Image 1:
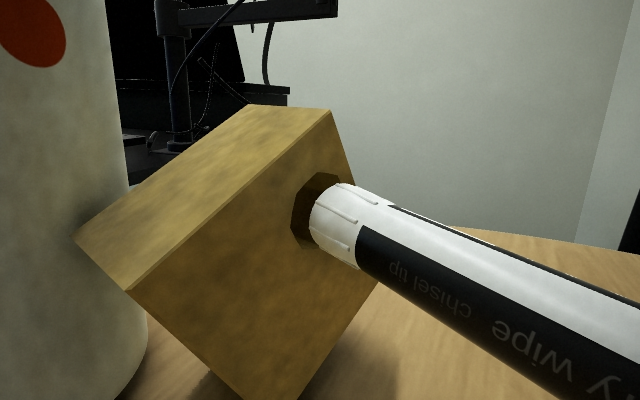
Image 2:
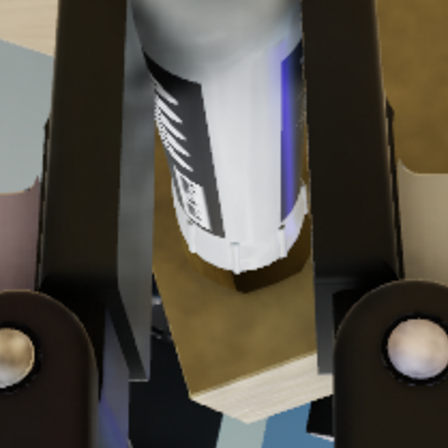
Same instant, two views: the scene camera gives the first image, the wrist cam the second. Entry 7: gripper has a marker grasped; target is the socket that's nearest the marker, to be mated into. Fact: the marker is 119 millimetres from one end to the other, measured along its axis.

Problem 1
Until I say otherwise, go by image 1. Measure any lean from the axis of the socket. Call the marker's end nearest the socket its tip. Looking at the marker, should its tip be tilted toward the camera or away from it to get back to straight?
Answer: toward
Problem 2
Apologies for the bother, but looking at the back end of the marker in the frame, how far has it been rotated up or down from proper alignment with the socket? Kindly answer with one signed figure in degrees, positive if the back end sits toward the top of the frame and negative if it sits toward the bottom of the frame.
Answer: -7°
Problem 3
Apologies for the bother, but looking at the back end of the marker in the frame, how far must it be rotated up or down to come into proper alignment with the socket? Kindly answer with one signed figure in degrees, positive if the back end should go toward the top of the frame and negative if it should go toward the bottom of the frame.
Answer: +7°
